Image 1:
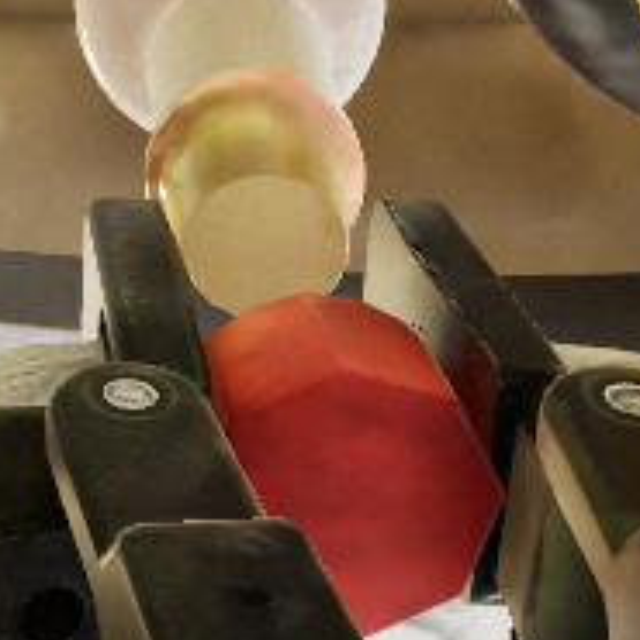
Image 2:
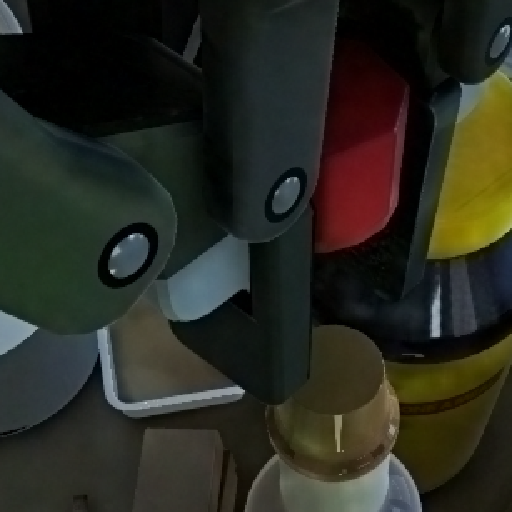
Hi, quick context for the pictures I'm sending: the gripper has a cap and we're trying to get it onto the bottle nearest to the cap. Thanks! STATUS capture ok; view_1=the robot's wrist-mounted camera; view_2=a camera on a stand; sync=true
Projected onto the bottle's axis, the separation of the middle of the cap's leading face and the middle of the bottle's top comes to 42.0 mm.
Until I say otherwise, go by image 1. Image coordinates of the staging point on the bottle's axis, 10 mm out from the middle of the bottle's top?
(271, 291)
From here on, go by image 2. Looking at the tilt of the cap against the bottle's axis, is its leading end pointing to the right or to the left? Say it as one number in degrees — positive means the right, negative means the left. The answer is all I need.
-1
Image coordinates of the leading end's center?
(306, 188)
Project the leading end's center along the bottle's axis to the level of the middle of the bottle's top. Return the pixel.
(315, 350)
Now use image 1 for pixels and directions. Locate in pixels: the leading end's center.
(309, 418)
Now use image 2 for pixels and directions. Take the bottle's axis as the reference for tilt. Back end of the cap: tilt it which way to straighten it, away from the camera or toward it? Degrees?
Toward the camera, 8°
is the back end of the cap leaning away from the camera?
yes
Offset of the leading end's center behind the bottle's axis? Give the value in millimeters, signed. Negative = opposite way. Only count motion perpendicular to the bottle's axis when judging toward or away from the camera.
3.7
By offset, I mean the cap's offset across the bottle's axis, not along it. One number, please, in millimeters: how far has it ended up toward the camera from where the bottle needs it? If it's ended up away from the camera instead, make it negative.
-3.7 mm
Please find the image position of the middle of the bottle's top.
(333, 368)
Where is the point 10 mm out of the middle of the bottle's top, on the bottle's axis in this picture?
(333, 339)
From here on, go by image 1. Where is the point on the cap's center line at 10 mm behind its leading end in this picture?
(336, 478)
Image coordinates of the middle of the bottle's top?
(265, 248)
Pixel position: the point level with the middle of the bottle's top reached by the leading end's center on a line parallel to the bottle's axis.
(273, 209)
